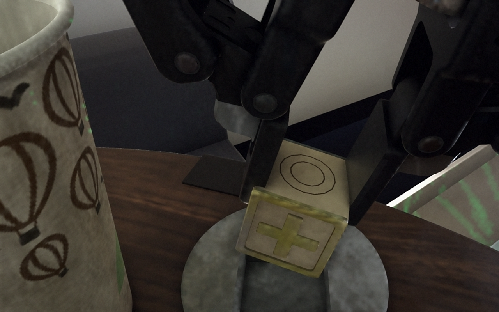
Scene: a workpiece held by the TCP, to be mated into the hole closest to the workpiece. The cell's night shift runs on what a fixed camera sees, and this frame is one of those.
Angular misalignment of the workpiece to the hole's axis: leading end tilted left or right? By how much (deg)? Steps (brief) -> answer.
Leading end at (284, 231)
20 mm back along its center line: (299, 193)
If it were straight, that would be at (283, 191)
The difference has a component of 16.4 px right
At about 3.01 px/mm, that's 16.4 / 3.01 = 5.4 mm
Its upper end leans asin(5.4 / 20) = 16° that way, so its leading end points left
=> left, 16 degrees
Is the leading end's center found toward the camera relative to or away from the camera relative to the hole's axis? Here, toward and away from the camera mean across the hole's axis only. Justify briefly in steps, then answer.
Leading end at (284, 231), hole at (282, 272)
Gap along the axis ≈ 9.5 mm
Pushed straight in, it lands at (284, 248)
Its miss has a component of 23.4 px away from the camera
Scale that way ≈ 2.22 px/mm
Offset = 23.4 / 2.22 = 10.5 mm
=> away
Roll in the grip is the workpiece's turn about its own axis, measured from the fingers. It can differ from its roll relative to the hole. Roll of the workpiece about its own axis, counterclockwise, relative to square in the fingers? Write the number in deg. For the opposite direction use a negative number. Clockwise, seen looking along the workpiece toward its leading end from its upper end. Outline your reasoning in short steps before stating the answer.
Across its leading end, its midline runs from (246, 218) to (322, 245)
Square in the fingers, that would run from (245, 222) to (322, 240)
So it's rolled about 8° clockwise
=> -8
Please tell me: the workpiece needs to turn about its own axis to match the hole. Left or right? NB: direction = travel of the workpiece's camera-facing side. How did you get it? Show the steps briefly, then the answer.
Across its leading end, its midline runs from (246, 218) to (322, 245)
Matched to the hole, that would run from (245, 223) to (322, 240)
So it's rolled about 9° left
=> right
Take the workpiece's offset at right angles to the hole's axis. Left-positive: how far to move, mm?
1.1 mm
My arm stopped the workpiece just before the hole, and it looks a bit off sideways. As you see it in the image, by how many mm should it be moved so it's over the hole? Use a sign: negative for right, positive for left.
+1.1 mm
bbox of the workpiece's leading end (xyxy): [234, 191, 326, 280]
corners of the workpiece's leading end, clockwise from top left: (256, 191), (326, 215), (317, 280), (234, 250)
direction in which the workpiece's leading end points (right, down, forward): [-0.20, 0.76, 0.62]
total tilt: 16 degrees
